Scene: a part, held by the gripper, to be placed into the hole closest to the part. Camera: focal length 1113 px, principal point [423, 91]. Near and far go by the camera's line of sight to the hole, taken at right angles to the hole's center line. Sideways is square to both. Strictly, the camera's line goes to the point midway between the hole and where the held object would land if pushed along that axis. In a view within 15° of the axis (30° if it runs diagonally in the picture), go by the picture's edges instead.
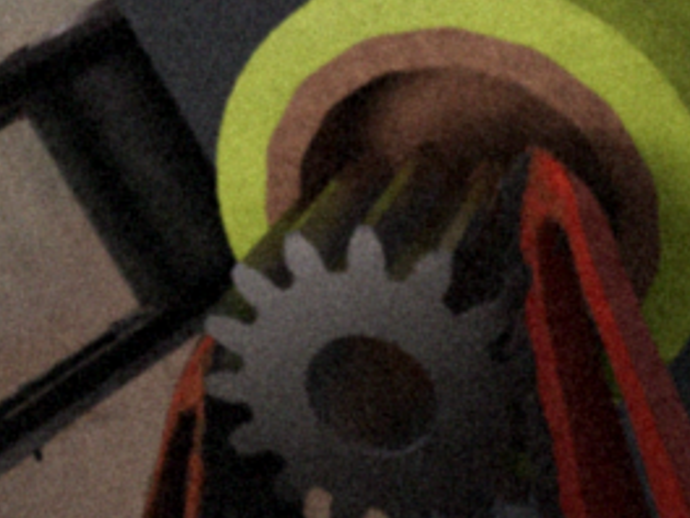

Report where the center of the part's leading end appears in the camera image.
[432, 286]
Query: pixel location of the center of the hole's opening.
[453, 220]
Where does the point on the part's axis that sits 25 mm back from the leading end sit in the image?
[371, 395]
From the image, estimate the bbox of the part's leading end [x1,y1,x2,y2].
[286, 139, 589, 420]
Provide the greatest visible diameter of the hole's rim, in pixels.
332 px
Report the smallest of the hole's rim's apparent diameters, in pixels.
282 px
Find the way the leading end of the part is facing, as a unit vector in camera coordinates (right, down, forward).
[0.28, -0.33, 0.90]
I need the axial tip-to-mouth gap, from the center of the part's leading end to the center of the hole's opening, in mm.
1.6 mm
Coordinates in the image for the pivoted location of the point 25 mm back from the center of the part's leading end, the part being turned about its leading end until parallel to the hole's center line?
[375, 404]
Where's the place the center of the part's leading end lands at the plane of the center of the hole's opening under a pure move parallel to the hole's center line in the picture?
[435, 279]
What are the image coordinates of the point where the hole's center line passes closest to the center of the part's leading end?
[450, 226]
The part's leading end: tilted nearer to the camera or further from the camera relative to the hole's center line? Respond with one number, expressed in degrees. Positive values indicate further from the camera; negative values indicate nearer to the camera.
+2.1
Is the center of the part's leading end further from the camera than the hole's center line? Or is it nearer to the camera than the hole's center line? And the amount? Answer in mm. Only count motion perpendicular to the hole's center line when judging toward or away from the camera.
further, 9.6 mm
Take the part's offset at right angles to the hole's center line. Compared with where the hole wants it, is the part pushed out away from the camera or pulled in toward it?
Pushed out
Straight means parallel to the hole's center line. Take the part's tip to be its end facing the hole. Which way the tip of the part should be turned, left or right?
It should be turned to the left.
